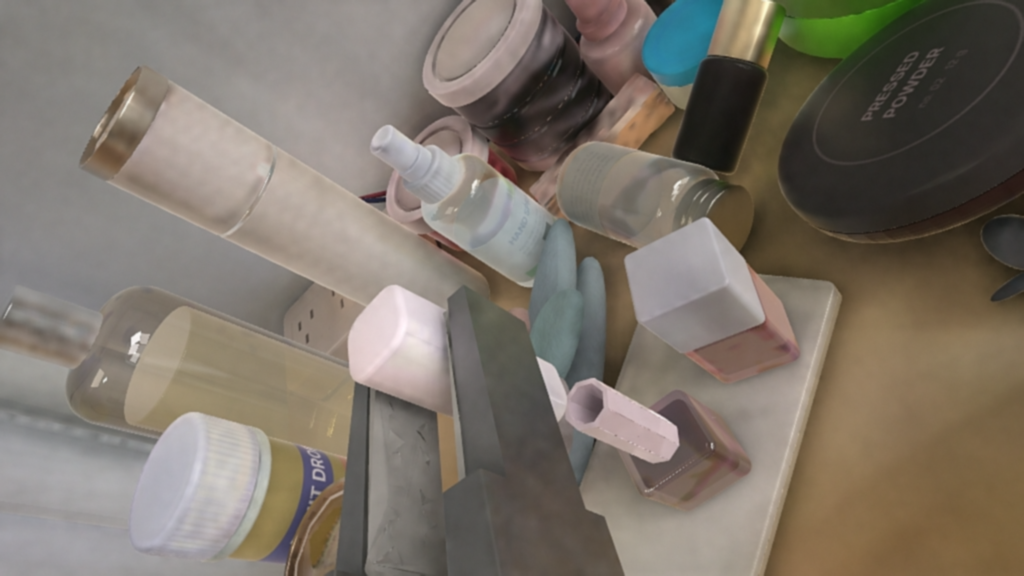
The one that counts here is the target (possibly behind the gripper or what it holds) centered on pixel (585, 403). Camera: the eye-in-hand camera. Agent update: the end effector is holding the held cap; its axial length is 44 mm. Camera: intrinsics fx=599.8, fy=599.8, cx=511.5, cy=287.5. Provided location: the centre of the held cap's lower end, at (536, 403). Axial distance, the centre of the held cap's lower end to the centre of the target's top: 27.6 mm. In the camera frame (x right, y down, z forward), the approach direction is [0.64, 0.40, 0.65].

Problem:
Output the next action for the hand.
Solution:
Swing the held cap's tail end 4.5 degrees to the near side, pivoting on its leading end. Shift the held cap 4.9 mm toward the top of the picture and 8.8 mm to the far side. Then guide it straight on.
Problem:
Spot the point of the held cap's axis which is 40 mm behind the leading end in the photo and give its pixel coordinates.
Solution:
(388, 337)
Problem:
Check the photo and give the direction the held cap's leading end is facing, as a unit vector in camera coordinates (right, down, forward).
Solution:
[0.69, 0.41, 0.59]
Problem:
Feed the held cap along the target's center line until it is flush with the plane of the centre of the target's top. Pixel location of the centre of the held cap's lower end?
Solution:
(603, 433)
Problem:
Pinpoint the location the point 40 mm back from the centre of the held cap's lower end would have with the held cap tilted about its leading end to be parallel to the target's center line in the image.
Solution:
(397, 340)
